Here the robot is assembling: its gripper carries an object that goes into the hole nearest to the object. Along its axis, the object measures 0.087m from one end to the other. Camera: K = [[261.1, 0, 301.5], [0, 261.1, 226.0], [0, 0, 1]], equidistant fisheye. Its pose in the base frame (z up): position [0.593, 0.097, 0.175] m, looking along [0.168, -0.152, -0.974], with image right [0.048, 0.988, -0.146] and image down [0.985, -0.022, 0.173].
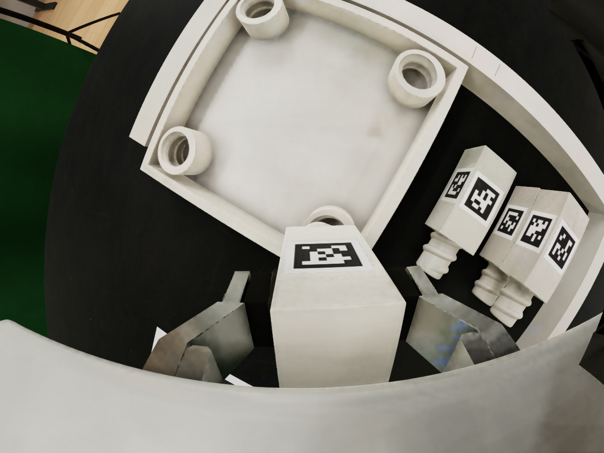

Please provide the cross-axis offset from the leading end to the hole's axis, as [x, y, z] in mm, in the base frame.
[-0.1, 4.5, 0.0]
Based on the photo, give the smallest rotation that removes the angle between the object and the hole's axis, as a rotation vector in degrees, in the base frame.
[8, -7, 0]
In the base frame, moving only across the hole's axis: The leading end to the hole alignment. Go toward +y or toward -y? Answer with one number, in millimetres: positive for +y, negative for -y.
4.5
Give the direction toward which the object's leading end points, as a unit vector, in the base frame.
[-0.12, -0.14, -0.98]
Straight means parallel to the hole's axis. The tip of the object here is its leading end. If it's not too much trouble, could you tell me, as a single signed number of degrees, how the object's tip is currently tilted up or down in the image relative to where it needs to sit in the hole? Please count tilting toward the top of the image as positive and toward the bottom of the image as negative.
+6°
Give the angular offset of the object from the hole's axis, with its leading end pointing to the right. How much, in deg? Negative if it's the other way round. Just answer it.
-8
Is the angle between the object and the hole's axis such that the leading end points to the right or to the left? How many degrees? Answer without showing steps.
8 degrees left
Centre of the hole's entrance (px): [326, 236]
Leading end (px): [317, 239]
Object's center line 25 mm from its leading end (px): [321, 257]
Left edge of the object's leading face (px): [299, 239]
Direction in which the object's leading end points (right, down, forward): [0.00, -0.28, 0.96]
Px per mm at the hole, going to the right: 1.8
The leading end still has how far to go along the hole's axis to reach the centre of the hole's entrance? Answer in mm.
Hard to tell when looking along the axis: roughly 2 to 18 mm. A side view would settle it.
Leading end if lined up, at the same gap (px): [326, 238]
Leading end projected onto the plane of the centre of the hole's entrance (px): [318, 236]
